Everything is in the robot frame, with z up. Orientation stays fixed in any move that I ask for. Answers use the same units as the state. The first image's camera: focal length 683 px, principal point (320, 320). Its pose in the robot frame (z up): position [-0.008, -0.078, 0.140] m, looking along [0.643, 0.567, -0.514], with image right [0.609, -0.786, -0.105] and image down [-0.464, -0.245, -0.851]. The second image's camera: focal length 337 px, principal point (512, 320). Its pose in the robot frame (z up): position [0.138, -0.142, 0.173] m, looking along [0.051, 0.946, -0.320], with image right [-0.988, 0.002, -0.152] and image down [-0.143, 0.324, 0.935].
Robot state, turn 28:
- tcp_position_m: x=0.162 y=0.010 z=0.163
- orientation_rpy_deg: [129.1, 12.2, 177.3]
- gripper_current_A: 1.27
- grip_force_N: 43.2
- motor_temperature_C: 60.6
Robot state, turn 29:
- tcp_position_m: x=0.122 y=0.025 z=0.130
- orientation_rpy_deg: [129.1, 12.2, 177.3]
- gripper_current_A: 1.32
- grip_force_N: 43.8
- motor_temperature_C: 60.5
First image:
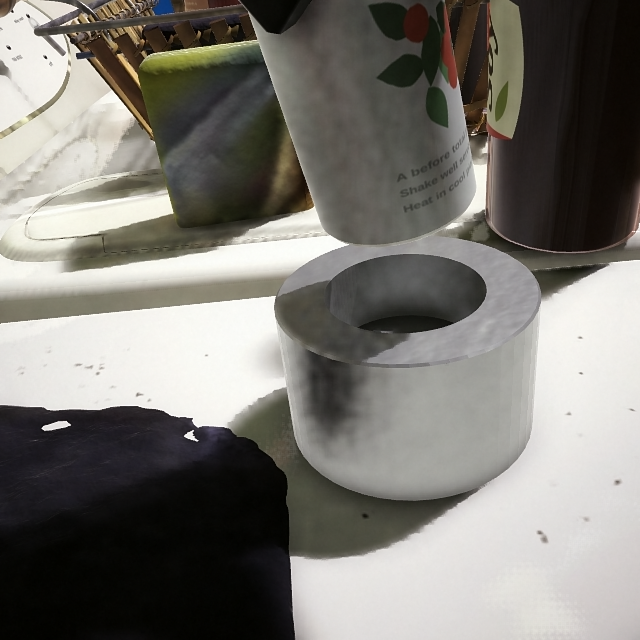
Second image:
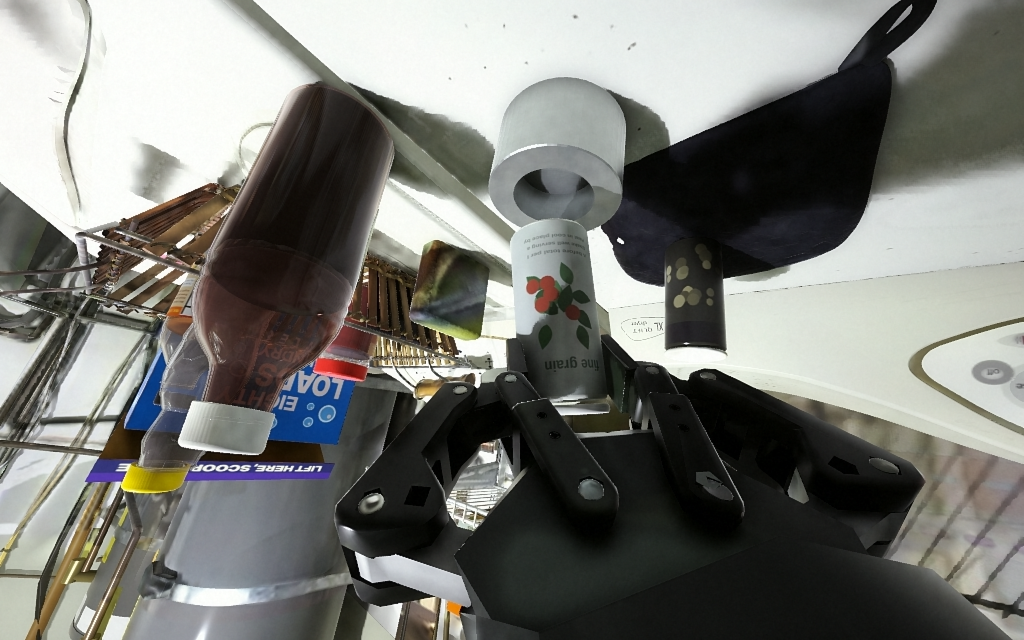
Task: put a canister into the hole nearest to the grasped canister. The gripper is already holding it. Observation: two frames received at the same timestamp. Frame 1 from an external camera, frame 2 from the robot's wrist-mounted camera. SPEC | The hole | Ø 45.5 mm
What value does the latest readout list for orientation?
[129.1, 12.2, 177.3]
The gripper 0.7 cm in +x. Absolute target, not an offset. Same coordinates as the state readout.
x=0.129 y=0.025 z=0.130
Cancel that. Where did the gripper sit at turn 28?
x=0.162 y=0.010 z=0.163
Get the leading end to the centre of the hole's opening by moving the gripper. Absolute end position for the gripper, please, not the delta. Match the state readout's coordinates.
x=0.122 y=0.025 z=0.105
